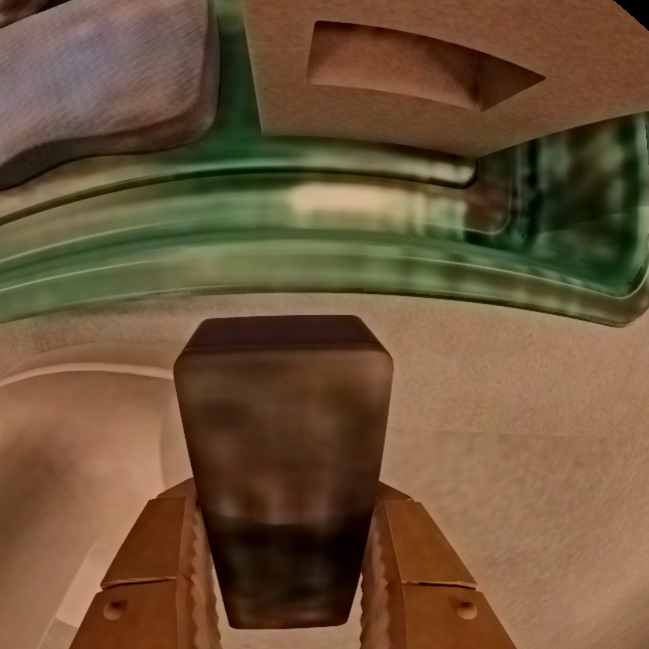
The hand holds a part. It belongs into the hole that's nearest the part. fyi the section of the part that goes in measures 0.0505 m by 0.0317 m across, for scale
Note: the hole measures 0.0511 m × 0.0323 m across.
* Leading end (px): (281, 330)
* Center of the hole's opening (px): (419, 70)
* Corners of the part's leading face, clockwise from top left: (199, 318), (361, 313), (392, 350), (173, 356)
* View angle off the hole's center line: 61°

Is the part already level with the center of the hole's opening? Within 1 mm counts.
No
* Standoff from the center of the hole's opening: 68.1 mm
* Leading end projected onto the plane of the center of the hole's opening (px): (281, 72)
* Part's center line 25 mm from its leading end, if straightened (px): (281, 419)

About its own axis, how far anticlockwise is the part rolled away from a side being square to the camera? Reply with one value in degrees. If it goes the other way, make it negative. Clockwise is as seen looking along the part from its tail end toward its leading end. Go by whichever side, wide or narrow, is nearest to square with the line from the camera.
-1

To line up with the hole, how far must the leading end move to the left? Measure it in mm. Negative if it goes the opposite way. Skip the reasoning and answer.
-32.6

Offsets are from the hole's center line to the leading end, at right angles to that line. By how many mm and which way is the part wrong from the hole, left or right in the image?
32.6 mm left

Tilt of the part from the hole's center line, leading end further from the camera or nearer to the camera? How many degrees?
5° nearer

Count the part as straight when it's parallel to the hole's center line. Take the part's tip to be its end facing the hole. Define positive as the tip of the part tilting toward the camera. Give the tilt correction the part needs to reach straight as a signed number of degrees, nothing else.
-5
